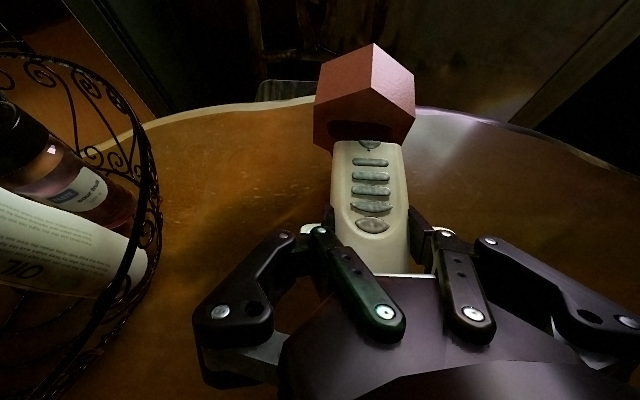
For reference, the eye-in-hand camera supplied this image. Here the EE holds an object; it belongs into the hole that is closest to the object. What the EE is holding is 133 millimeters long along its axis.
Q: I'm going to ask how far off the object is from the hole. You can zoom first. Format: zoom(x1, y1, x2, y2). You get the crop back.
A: zoom(190, 70, 450, 330)
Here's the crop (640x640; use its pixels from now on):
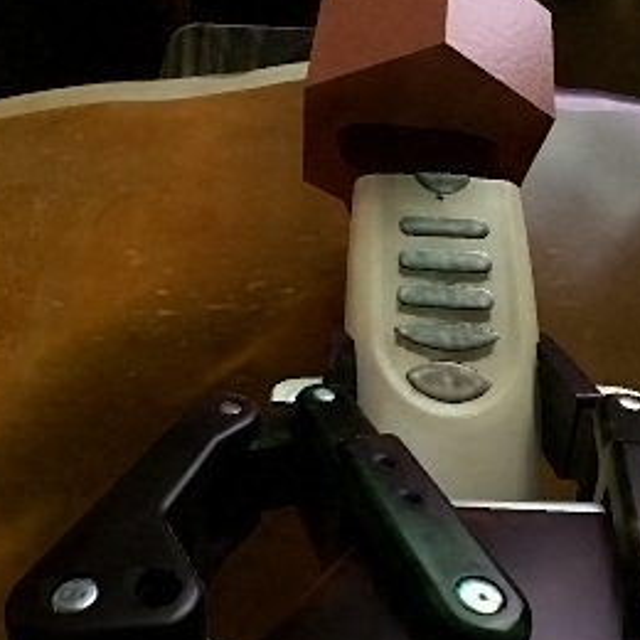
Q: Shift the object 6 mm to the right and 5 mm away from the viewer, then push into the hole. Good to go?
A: No. That move goes the wrong way. Swing the object's back end 5° to the left and 4° toward the viewer, pivoting on its leading end. Shift the object 6 mm to the left and 5 mm away from the viewer. Then guide it straight in.
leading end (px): (433, 192)
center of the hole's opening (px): (416, 154)
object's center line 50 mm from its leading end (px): (437, 348)
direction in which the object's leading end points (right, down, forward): [0.04, -0.92, 0.39]
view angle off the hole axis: 48°
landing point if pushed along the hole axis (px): (436, 143)
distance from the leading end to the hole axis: 8 mm
